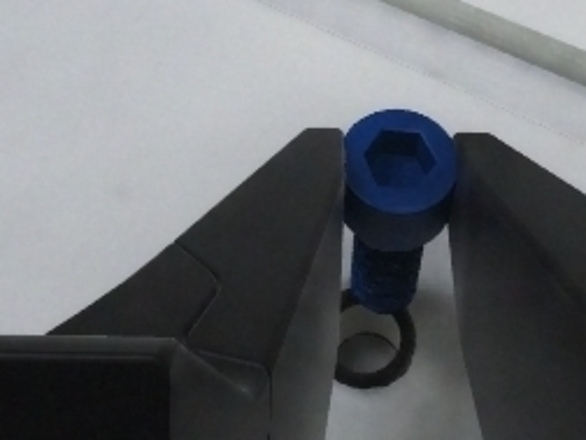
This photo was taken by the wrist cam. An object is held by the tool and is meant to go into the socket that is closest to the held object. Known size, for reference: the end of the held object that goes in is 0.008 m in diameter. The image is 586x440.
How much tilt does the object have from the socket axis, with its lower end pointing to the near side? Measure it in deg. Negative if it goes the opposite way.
-1

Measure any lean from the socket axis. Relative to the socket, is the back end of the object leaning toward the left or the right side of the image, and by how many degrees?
Toward the right side, 4 degrees

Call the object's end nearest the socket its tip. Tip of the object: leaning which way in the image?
Left

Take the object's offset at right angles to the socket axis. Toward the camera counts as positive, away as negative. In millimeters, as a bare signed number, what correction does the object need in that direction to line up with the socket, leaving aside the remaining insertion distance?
3.9

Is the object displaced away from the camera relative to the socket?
Yes
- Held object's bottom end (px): (383, 283)
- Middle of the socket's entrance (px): (364, 336)
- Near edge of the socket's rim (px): (365, 373)
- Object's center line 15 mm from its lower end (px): (391, 221)
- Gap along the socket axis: 5.4 mm
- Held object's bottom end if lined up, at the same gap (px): (363, 316)
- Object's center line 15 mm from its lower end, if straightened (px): (381, 220)
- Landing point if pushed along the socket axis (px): (383, 304)
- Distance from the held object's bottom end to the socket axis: 4.7 mm
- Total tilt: 4 degrees
